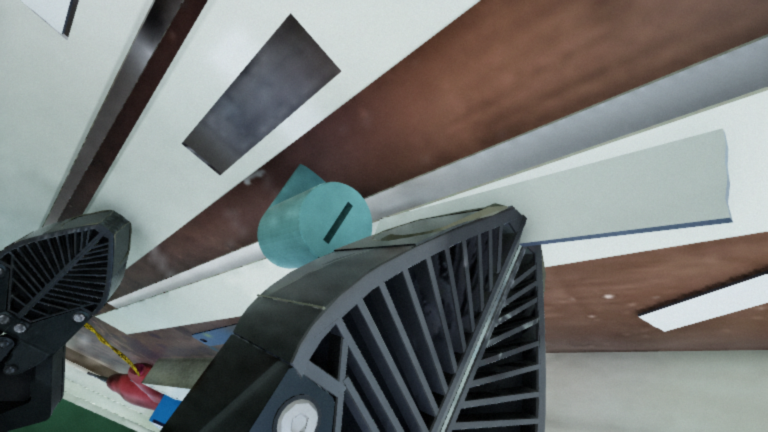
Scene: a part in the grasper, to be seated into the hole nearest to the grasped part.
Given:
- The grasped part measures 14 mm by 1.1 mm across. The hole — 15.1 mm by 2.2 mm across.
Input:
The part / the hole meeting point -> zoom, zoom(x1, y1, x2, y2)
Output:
zoom(260, 160, 420, 320)
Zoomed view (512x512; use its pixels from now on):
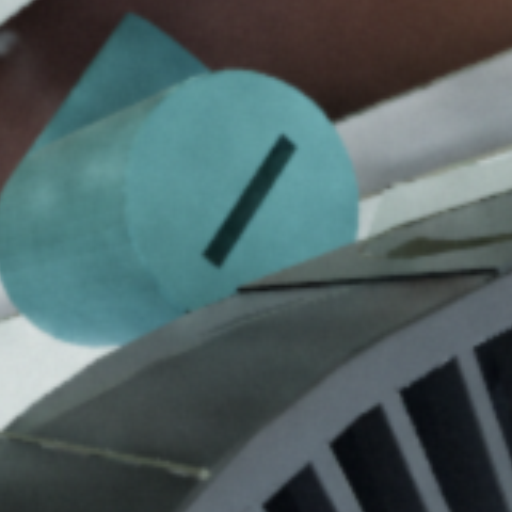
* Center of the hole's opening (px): (251, 199)
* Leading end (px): (361, 260)
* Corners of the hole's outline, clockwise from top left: (281, 132), (297, 147), (219, 269), (201, 255)
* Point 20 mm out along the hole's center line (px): (371, 167)
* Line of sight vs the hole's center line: 30.5 degrees
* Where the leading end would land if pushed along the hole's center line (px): (281, 273)
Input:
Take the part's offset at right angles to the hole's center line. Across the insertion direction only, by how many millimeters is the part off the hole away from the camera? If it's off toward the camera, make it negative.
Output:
+1.5 mm
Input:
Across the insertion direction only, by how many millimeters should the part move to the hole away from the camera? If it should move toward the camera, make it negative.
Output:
-1.5 mm
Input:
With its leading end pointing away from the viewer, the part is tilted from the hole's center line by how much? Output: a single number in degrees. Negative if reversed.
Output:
-1.5
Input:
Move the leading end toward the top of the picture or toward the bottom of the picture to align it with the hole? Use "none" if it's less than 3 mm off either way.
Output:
Up
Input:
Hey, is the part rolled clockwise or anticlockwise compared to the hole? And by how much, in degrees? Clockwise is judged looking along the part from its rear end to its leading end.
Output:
Anticlockwise, 8.0 degrees
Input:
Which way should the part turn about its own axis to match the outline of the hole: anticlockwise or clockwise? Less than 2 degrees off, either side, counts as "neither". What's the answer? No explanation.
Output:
Clockwise
